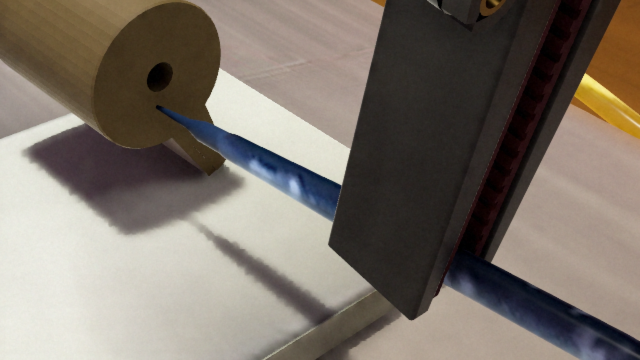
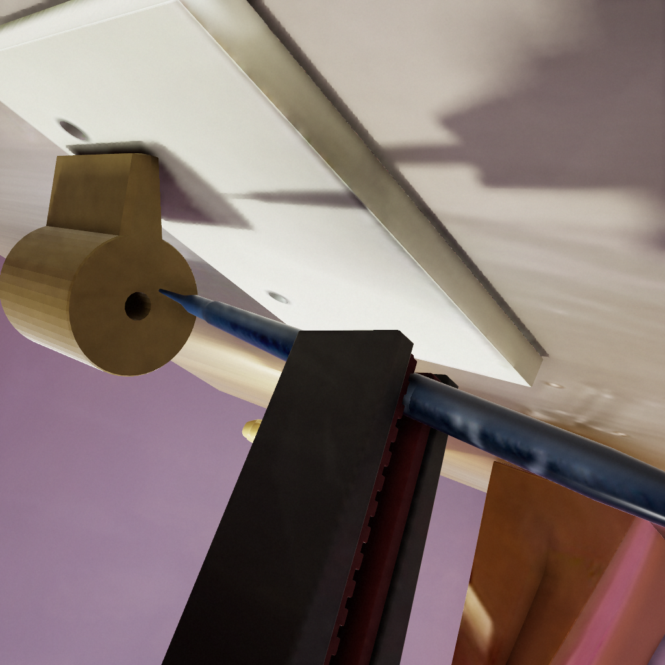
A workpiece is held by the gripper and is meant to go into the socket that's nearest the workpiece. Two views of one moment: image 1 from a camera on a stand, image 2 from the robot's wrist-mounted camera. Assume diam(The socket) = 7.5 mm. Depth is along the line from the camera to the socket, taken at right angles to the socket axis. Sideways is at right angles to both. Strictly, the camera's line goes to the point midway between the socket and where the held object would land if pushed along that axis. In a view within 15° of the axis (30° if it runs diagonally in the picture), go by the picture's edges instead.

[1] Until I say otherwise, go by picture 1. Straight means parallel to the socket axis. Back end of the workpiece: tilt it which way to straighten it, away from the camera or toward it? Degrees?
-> Away from the camera, 3.7°
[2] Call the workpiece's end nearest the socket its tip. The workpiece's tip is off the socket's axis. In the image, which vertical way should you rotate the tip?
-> Up
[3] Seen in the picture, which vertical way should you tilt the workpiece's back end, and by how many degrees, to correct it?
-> Down, 3.9°
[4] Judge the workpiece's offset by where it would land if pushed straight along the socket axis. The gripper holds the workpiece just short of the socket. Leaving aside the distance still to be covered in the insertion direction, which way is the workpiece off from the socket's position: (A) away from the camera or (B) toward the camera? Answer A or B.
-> A
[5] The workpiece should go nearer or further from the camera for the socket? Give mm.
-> Nearer, 3 mm.
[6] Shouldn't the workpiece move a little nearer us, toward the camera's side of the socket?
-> Yes
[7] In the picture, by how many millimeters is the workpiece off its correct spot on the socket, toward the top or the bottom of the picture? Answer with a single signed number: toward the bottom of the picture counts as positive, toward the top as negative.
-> +6 mm
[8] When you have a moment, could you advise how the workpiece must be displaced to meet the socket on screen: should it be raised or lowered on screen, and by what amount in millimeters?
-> Raised, 6 mm
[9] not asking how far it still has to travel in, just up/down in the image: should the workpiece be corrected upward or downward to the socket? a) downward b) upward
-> b
